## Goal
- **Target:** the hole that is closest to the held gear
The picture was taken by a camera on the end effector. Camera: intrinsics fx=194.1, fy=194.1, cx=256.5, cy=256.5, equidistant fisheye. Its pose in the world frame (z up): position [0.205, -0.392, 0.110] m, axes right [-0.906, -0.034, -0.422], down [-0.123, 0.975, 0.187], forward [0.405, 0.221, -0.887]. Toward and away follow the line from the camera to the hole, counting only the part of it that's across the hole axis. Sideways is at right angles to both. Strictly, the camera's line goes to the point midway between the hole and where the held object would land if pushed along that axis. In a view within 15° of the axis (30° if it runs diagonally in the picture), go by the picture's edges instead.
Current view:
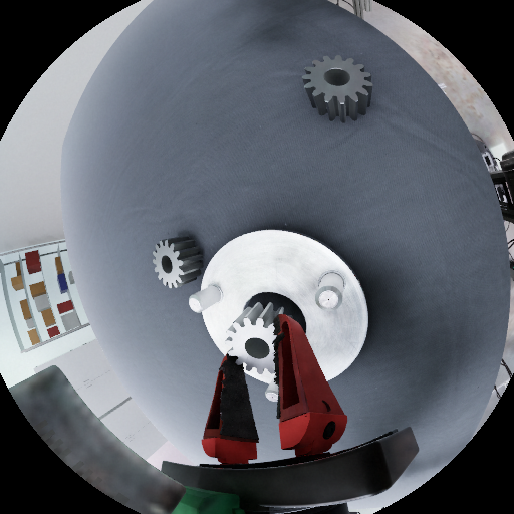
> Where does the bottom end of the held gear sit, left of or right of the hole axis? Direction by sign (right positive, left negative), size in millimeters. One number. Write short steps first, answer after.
Leading end at (267, 329), hole at (272, 323)
Gap along the axis ≈ 9.2 mm
Pushed straight in, it lands at (272, 323)
Its miss has a component of 0.6 px left
Scale that way ≈ 1.33 px/mm
Offset = 0.6 / 1.33 = 0.5 mm
Final answer: -0.5
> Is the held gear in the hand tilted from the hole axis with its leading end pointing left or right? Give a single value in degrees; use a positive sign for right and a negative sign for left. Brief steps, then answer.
Leading end at (267, 329)
20 mm back along its center line: (259, 344)
If it were straight, that would be at (255, 345)
The difference has a component of 2.7 px right
At about 1.6 px/mm, that's 2.7 / 1.6 = 1.7 mm
Its tail end leans asin(1.7 / 20) = 5° that way, so its leading end points left
Final answer: -5
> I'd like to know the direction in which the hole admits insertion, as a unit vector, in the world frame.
[0.00, 0.00, -1.00]
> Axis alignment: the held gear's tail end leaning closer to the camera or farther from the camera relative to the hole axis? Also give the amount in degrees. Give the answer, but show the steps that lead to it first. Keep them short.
Leading end at (267, 329)
20 mm back along its center line: (259, 344)
If it were straight, that would be at (255, 345)
The difference has a component of 3.0 px closer to the camera
At about 1.14 px/mm, that's 3.0 / 1.14 = 2.6 mm
Its tail end leans asin(2.6 / 20) = 7° that way, so its leading end points farther from the camera
Final answer: closer, 7°
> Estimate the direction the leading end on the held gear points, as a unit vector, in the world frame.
[0.13, 0.08, -0.99]
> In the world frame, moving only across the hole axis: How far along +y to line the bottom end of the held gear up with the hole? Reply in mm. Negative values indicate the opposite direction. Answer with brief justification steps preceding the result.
Move right ≈ 0.5 mm, along [-0.89, 0.45, 0.00]
Move farther from the camera ≈ 0.1 mm, along [0.45, 0.89, 0.00]
y: 0.5 × 0.45 + 0.1 × 0.89 = 0.3 mm
Final answer: 0.3
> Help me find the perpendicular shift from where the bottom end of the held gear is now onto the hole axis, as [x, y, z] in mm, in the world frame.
[-0.4, 0.3, 0.0]
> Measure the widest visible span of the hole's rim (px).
67 px
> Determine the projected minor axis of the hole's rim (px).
54 px
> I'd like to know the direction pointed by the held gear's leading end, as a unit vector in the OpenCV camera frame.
[0.29, -0.12, 0.95]
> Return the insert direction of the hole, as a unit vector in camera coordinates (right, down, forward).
[0.42, -0.19, 0.89]
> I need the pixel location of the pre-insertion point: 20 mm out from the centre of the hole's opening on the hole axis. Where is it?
(261, 338)
